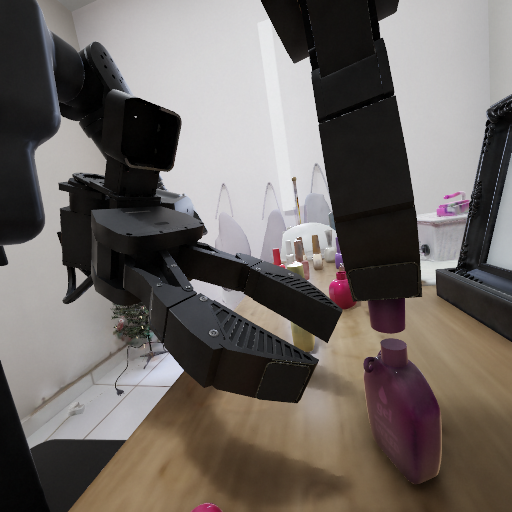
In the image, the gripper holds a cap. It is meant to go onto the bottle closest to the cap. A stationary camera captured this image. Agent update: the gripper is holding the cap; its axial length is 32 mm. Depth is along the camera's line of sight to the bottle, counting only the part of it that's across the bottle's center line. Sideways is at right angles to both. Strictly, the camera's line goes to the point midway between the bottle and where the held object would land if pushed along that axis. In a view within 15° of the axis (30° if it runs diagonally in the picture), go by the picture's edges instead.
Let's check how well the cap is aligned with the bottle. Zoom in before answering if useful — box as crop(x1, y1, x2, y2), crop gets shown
crop(330, 280, 430, 380)
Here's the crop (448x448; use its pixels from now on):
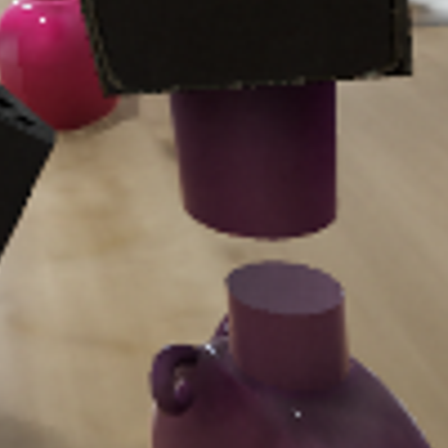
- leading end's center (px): (257, 211)
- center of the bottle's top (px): (283, 286)
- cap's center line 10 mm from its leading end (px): (251, 124)
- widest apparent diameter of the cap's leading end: 157 px
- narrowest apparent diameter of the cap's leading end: 59 px
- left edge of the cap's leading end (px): (181, 206)
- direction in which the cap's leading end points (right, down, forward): [0.14, 0.98, 0.13]
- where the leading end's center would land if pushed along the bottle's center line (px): (263, 283)
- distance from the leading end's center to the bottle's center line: 1.9 mm
